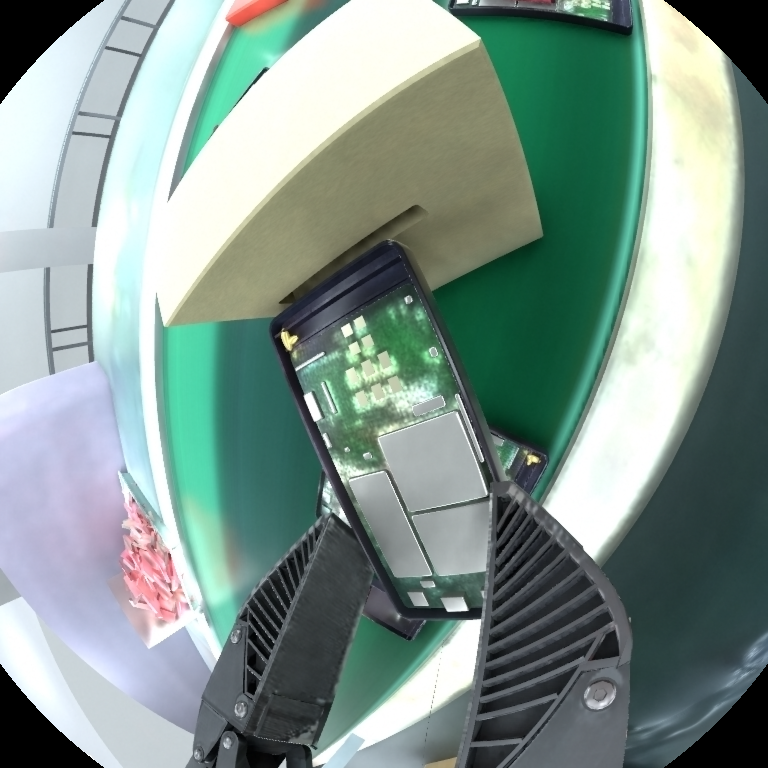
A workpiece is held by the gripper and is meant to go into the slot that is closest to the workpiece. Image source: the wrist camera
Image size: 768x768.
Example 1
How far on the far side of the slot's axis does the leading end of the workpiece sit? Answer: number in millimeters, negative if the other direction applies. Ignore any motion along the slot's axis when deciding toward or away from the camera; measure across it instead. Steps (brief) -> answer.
Leading end at (328, 283), slot at (346, 260)
Gap along the axis ≈ 3.0 mm
Pushed straight in, it lands at (324, 274)
Its miss has a component of 5.1 px away from the camera
Scale that way ≈ 1.35 px/mm
Offset = 5.1 / 1.35 = 3.8 mm
=> 3.8
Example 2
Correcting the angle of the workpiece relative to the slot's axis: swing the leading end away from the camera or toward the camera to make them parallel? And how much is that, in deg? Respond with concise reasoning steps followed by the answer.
Leading end at (328, 283)
50 mm back along its center line: (399, 450)
If it were straight, that would be at (397, 450)
The difference has a component of 0.2 px toward the camera
At about 0.73 px/mm, that's 0.2 / 0.73 = 0.3 mm
Its tail end leans asin(0.3 / 50) = 0° that way
=> 0 degrees
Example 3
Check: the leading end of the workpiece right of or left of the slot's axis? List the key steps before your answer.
Leading end at (328, 283), slot at (346, 260)
Gap along the axis ≈ 3.0 mm
Pushed straight in, it lands at (324, 274)
Its miss has a component of 25.5 px left
Scale that way ≈ 3.62 px/mm
Offset = 25.5 / 3.62 = 7.0 mm
=> Left
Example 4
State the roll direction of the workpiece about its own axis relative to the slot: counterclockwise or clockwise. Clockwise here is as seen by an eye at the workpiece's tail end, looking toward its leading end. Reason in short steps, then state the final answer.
Across its leading end, its midline runs from (276, 321) to (397, 238)
Matched to the slot, that would run from (278, 321) to (395, 237)
So it's rolled about 2° clockwise
=> Clockwise
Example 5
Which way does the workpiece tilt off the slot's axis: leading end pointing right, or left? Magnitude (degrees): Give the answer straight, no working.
Left, 1 degree
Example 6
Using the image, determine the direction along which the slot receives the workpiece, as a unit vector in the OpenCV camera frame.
[-0.38, -0.92, 0.01]
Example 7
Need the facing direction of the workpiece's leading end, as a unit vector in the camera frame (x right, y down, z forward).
[-0.39, -0.92, 0.01]
